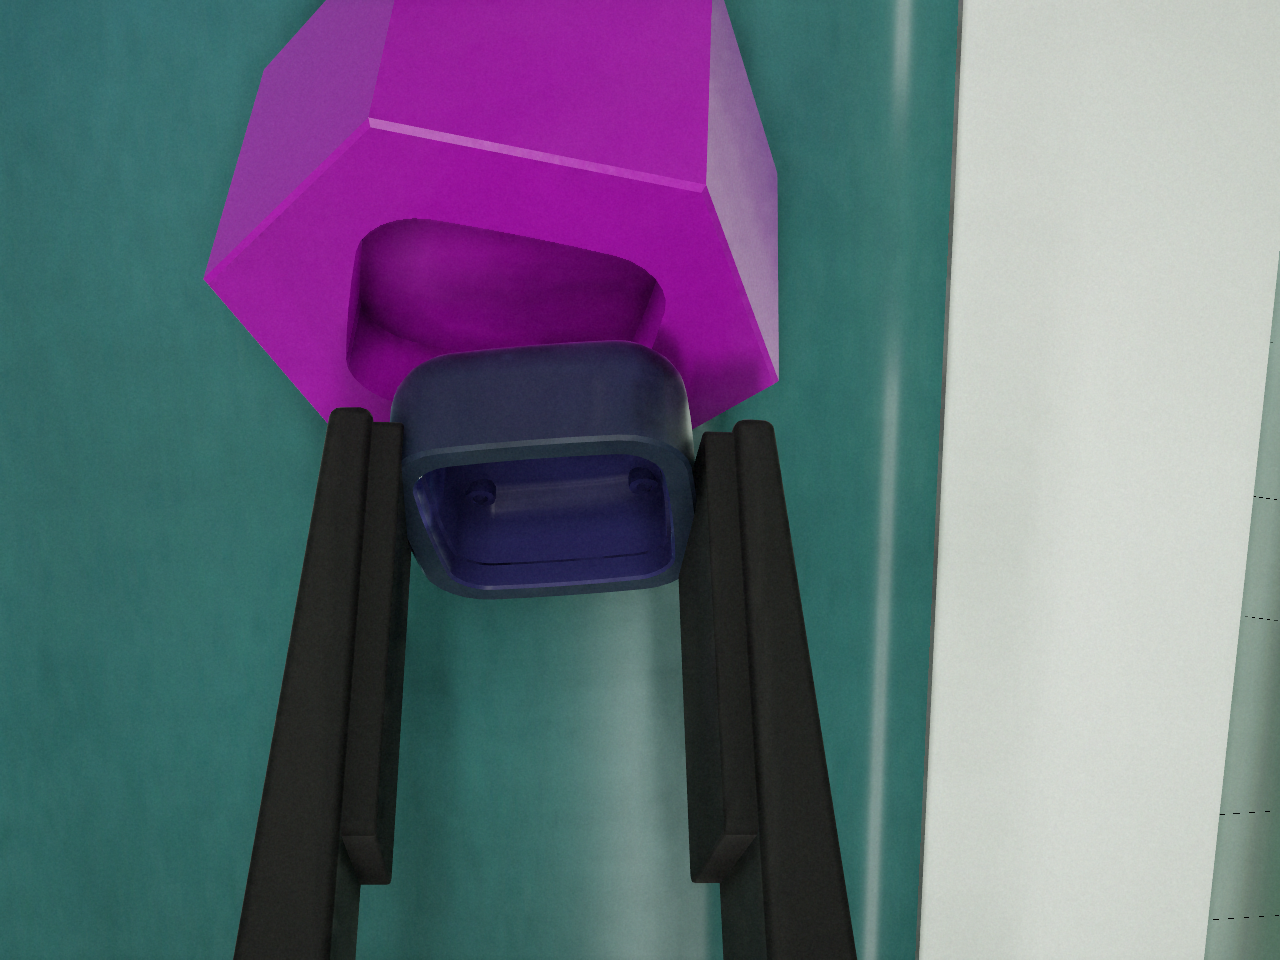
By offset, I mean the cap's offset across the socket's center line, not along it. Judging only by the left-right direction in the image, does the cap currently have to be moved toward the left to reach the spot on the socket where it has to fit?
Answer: Yes

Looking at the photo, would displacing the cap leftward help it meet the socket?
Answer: Yes

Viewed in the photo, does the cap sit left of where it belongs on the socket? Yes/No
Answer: No

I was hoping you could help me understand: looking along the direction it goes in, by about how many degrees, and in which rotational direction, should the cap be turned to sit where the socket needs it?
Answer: 18° clockwise

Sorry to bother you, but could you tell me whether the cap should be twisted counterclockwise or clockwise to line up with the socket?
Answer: Clockwise

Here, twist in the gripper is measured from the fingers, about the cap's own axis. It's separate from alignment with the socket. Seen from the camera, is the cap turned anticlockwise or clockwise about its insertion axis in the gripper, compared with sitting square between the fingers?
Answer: Anticlockwise

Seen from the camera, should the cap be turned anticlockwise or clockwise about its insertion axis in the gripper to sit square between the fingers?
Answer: Clockwise

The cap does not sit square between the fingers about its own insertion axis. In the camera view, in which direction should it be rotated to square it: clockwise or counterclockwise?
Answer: Clockwise

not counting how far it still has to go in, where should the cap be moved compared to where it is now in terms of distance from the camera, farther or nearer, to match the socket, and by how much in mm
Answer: nearer, 8 mm

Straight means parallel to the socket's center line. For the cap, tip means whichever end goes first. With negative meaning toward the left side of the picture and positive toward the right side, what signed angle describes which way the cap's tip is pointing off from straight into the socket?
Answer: -5°

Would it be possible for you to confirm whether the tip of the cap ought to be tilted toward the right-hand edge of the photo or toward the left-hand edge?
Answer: It ought to be tilted toward the right-hand edge.
